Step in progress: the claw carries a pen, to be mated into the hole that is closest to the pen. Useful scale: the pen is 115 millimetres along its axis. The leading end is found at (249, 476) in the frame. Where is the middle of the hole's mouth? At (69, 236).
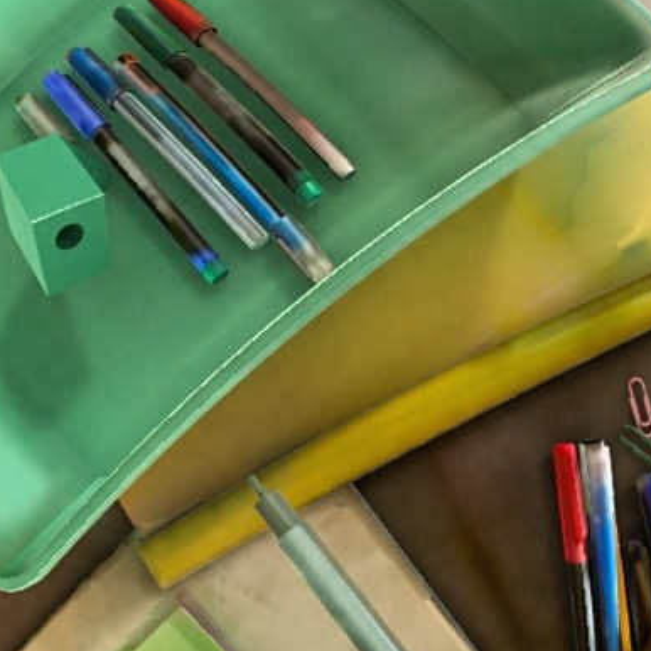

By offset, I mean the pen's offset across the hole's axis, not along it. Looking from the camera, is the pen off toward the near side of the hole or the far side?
Far side

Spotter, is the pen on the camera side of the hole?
No

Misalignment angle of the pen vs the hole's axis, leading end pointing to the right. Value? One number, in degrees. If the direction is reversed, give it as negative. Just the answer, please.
-1

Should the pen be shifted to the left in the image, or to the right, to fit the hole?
It should be shifted to the left.

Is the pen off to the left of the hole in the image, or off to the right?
It's off to the right.

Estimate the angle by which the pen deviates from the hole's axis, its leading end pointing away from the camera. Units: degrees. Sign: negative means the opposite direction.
-4

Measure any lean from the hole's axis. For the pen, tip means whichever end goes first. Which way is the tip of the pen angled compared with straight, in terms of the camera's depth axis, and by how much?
Toward the camera, 4°

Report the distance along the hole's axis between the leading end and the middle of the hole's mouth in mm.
101.5 mm

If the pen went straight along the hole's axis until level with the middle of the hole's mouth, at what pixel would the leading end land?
(88, 244)
